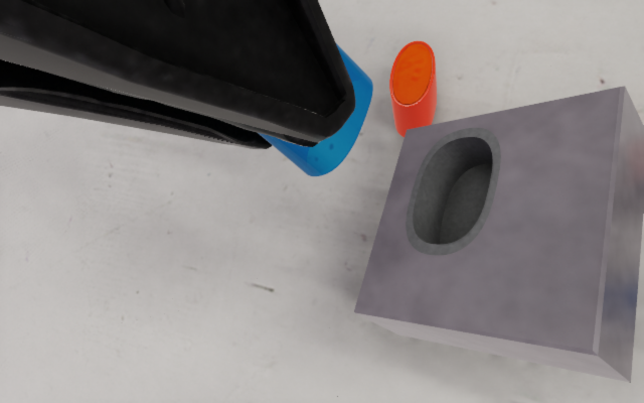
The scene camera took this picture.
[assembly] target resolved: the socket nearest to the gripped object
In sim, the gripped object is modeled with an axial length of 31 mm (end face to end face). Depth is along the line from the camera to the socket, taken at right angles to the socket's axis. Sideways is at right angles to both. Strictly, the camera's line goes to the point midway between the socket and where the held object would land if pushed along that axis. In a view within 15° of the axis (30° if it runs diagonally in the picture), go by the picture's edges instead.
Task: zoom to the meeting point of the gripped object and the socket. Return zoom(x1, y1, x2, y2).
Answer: zoom(260, 30, 550, 320)
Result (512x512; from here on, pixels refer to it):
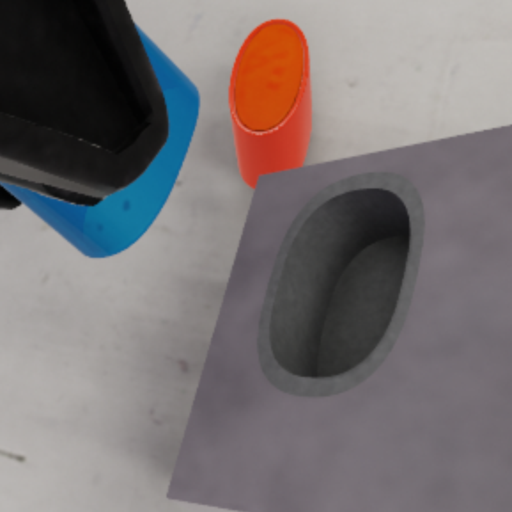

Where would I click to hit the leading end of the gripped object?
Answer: (138, 167)

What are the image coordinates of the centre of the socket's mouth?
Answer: (337, 279)

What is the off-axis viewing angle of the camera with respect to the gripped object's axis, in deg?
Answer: 59

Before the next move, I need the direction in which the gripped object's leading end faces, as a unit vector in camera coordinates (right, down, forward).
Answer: [0.65, 0.49, 0.59]

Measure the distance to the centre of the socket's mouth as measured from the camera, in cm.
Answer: 13.0 cm

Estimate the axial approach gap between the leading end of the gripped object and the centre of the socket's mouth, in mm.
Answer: 40.8

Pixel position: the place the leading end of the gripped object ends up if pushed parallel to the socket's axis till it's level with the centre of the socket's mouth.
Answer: (308, 312)

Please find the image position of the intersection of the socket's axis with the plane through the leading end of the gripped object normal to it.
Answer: (172, 125)
